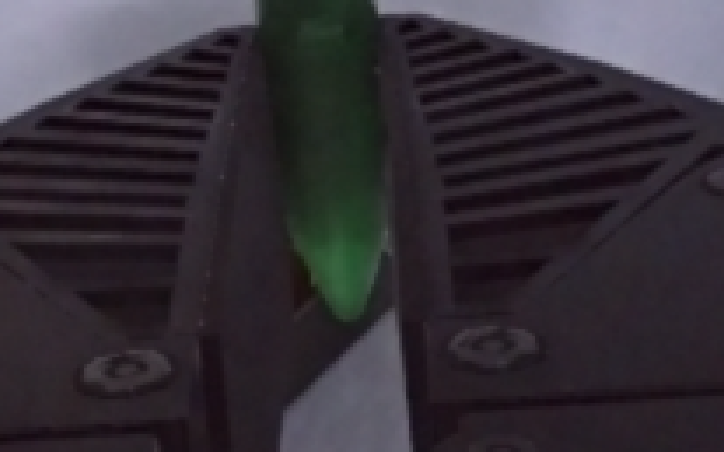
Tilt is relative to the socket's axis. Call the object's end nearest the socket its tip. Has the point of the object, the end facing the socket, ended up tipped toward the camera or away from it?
Away from it
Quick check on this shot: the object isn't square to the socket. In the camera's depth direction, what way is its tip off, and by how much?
Away from the camera, 14°
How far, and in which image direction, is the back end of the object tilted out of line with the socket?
2° to the left
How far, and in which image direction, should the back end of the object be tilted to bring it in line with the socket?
2° to the right
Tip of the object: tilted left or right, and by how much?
Right by 2°
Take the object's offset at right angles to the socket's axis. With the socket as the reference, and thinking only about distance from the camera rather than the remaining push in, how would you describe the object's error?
Closer to the camera than the target
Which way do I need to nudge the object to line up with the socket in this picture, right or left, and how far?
Left, 9.4 mm
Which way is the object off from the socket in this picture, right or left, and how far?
Right, 9.4 mm
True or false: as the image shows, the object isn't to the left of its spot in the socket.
True
